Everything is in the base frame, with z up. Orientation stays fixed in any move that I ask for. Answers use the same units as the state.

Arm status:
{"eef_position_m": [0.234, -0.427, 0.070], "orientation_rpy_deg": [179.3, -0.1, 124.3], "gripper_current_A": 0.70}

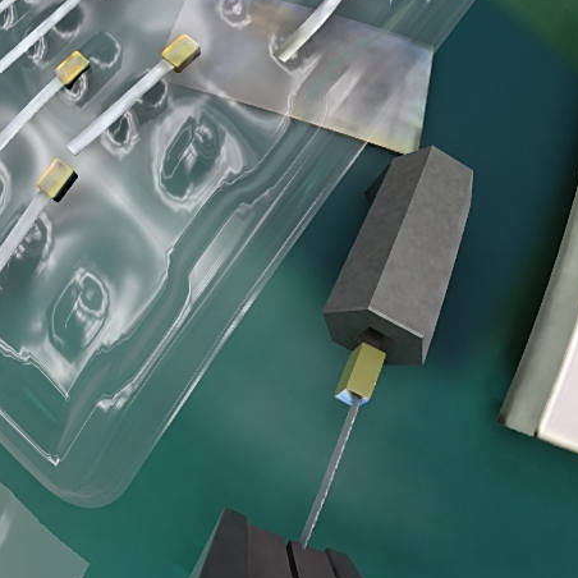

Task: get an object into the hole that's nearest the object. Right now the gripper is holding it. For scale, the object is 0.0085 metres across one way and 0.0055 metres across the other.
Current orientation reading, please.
[179.3, -0.1, 124.3]
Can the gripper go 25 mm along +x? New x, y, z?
[0.259, -0.427, 0.070]
